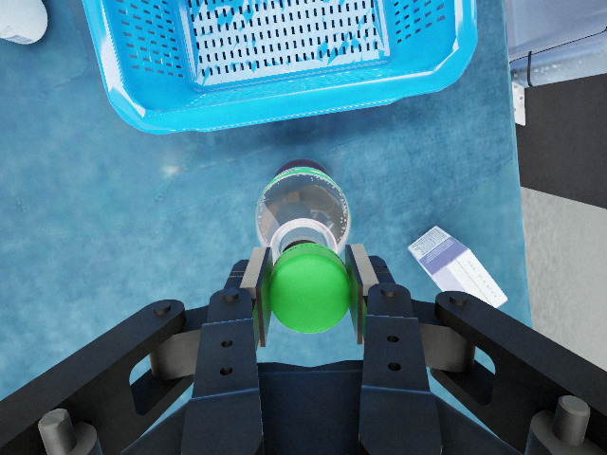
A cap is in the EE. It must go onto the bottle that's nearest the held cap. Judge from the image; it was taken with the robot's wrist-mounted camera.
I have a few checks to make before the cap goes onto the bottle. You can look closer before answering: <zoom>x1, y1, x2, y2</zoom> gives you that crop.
<zoom>260, 190, 390, 320</zoom>
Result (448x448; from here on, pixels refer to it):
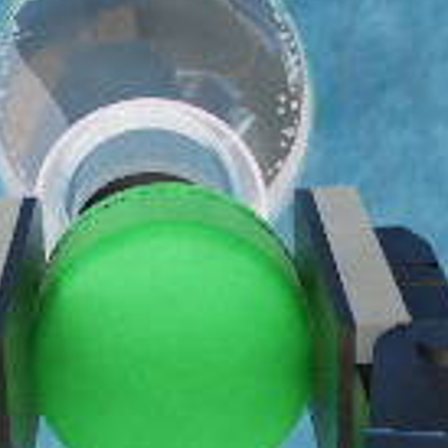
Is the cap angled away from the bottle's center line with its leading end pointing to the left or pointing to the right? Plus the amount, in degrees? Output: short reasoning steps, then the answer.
Leading end at (170,312)
10 mm back along its center line: (171,342)
If it were straight, that would be at (171,347)
The difference has a component of 0.5 px to the left
At about 9.38 px/mm, that's 0.5 / 9.38 = 0.1 mm
Its tail end leans asin(0.1 / 10) = 1° that way, so its leading end points to the right
Answer: Right, 1°
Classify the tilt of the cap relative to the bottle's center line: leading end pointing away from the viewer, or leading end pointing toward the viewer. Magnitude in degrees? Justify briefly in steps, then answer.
If it were straight, the cap would be seen about 22° from end-on
It's seen about 19° from end-on
Its tail end leans 22 - 19 = 3° toward the viewer, so its leading end points away from the viewer
Answer: Away, 3°
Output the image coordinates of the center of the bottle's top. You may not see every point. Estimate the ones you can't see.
(150,251)
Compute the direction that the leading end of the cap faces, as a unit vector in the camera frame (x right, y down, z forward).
[0.00, -0.19, 0.98]
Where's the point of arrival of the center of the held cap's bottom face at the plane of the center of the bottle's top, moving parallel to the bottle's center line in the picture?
(166,250)
